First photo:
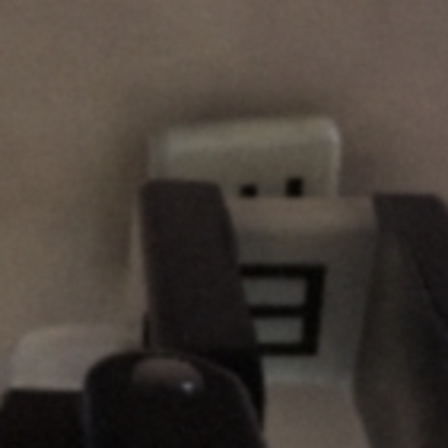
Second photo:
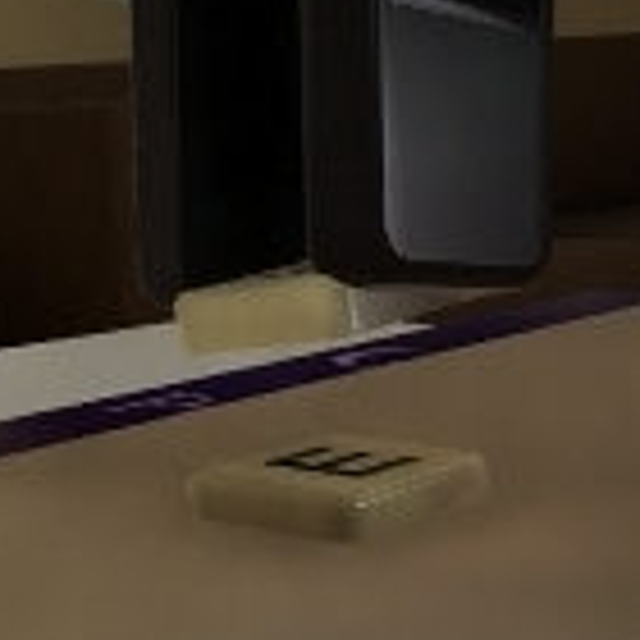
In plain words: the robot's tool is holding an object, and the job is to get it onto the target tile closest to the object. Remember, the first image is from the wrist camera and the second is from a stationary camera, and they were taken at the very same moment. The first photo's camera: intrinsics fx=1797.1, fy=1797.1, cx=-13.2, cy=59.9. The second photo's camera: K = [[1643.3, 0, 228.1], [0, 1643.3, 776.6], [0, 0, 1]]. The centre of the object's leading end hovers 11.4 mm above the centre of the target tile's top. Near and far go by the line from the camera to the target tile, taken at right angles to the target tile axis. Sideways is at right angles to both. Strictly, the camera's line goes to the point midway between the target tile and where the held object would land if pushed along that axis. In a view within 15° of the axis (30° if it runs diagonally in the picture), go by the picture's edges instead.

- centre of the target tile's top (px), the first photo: (246, 217)
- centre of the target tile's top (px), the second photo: (336, 461)
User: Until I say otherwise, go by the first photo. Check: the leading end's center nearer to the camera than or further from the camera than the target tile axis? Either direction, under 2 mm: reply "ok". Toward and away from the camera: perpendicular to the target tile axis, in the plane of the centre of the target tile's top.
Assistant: ok
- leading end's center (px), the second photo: (334, 325)
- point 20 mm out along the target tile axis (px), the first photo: (297, 332)
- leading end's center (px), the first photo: (273, 276)
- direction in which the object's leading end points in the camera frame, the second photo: [0.20, 0.92, 0.33]
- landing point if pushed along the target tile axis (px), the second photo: (338, 460)
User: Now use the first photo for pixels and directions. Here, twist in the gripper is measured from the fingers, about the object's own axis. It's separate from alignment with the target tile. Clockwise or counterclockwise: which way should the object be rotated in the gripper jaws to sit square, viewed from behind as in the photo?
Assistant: Clockwise
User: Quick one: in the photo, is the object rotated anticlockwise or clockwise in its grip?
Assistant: It's rotated anticlockwise in its grip.
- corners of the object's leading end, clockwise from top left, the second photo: (175, 358), (327, 312), (495, 291), (341, 340)
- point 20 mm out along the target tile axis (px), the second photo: (327, 218)
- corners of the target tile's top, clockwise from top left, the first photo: (156, 143), (345, 129), (332, 288), (152, 303)
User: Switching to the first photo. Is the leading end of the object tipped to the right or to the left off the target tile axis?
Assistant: right
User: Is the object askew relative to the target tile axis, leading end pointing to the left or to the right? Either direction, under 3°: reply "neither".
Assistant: right
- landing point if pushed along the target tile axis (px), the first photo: (246, 214)
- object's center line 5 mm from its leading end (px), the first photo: (279, 309)
